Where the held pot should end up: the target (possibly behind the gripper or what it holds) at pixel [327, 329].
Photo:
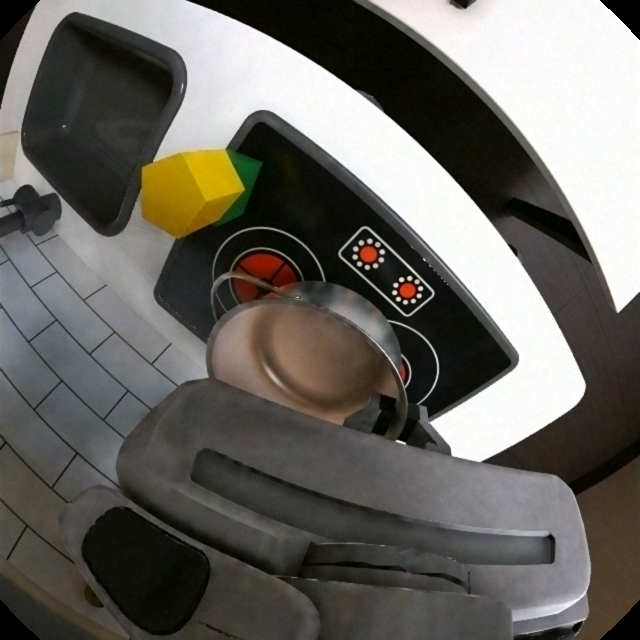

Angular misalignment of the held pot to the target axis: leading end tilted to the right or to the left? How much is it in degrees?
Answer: 8 deg right
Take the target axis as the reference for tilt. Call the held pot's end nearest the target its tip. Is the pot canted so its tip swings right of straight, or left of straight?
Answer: Right
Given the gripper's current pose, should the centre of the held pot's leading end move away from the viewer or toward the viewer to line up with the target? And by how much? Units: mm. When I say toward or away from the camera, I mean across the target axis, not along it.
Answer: 1 mm toward
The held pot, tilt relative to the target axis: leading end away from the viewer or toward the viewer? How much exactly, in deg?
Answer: 2 deg away
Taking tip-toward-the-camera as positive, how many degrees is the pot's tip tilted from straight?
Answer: -2 degrees
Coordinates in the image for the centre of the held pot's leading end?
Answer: [324, 350]
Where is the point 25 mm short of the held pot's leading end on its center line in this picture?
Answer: [312, 371]
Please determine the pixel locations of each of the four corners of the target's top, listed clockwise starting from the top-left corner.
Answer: [258, 118], [513, 363], [366, 450], [157, 296]
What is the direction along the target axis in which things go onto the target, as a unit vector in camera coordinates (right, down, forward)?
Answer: [0.19, -0.51, 0.84]
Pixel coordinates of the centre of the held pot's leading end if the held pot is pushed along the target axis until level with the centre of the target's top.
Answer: [330, 331]
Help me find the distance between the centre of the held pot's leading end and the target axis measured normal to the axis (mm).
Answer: 2
